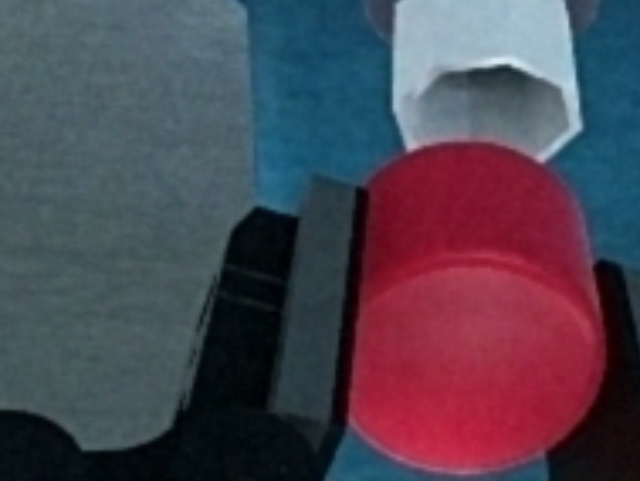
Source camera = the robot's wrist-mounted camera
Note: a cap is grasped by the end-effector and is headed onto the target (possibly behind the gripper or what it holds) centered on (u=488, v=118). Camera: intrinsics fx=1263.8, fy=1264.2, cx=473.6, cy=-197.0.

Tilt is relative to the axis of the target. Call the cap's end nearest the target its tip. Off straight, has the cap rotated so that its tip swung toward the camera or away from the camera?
Away from the camera
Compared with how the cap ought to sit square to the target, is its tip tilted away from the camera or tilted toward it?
Away from the camera
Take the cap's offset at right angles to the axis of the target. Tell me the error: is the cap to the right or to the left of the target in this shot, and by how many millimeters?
To the left, 3.7 millimeters
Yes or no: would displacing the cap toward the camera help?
Yes
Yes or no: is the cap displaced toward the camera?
No
